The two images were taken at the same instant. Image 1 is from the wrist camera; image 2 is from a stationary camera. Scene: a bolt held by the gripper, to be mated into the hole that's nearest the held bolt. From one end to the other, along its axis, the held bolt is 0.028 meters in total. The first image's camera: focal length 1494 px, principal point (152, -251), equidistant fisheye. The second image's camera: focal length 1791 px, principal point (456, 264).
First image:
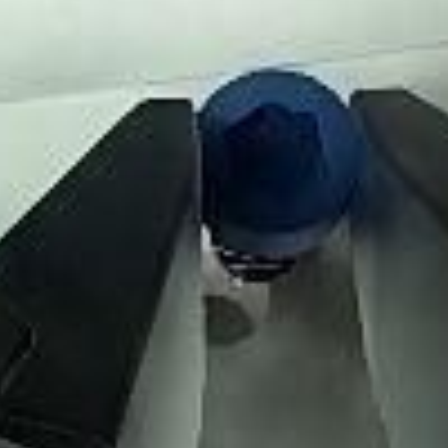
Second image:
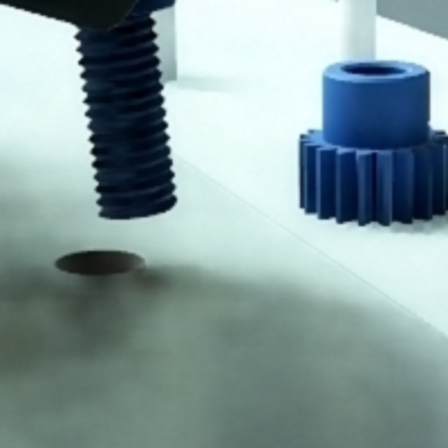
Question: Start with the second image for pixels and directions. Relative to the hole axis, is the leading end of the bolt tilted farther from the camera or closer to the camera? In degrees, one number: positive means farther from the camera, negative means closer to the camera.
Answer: -1
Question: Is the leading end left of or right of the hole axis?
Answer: Right
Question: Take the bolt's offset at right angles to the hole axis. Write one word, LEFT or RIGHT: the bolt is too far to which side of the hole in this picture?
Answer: RIGHT
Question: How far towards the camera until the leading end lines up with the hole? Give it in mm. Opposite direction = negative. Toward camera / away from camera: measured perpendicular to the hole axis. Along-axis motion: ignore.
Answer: -2
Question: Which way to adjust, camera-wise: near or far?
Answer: Far.
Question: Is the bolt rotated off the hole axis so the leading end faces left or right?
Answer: Right
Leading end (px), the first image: (256, 239)
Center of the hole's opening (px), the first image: (219, 297)
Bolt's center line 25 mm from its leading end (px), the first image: (273, 162)
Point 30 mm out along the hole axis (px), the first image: (245, 182)
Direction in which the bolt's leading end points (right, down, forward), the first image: [0.01, 0.53, 0.85]
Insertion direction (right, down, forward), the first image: [-0.02, 0.61, 0.79]
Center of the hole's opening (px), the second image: (100, 261)
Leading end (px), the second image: (138, 209)
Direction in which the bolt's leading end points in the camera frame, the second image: [0.07, 0.96, 0.28]
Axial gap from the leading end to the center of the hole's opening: 6 mm
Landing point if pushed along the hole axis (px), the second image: (139, 267)
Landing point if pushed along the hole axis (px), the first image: (250, 260)
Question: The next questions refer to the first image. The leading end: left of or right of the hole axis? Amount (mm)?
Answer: Right, 2 mm
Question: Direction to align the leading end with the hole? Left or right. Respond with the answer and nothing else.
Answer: Left
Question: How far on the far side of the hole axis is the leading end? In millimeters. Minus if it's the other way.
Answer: +4
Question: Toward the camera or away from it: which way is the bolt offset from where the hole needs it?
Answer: Away
